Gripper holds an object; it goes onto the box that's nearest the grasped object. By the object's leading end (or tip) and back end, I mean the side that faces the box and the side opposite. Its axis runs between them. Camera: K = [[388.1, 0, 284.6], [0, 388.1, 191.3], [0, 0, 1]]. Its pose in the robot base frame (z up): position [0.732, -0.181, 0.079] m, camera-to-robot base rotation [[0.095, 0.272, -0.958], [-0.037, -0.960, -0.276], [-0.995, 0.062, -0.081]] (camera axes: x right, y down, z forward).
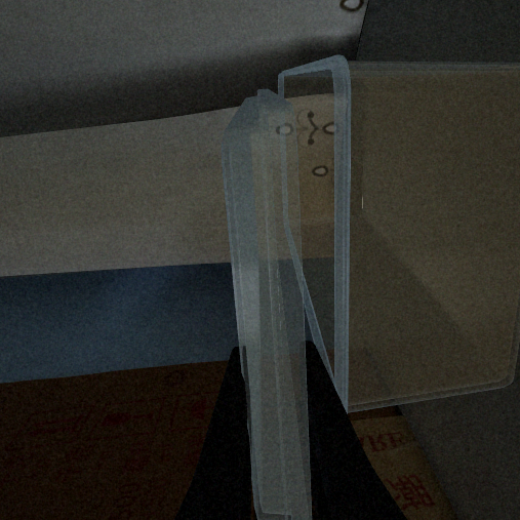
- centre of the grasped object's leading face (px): (281,226)
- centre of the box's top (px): (296,186)
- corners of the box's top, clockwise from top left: (277,73), (336,56), (336,430), (283,226)
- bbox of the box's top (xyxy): [277, 56, 336, 430]
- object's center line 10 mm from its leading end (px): (257,227)
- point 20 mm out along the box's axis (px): (253,188)
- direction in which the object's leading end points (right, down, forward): [1.00, -0.07, 0.05]
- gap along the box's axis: 9 mm
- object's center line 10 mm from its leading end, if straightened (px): (257,227)
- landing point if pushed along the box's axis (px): (302,224)
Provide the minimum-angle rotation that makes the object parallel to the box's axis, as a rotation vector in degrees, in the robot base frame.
[-1, 1, 0]
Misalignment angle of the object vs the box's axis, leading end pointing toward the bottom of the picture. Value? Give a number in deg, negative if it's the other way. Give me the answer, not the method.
0
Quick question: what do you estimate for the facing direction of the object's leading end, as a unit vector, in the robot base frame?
[0.02, 0.01, -1.00]
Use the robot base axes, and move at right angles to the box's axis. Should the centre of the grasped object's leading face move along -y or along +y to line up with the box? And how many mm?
12 mm +y
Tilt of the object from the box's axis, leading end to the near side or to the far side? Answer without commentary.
near side
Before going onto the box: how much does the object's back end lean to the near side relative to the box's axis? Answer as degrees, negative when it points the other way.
-2
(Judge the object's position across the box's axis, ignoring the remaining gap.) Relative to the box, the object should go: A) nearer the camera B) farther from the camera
B
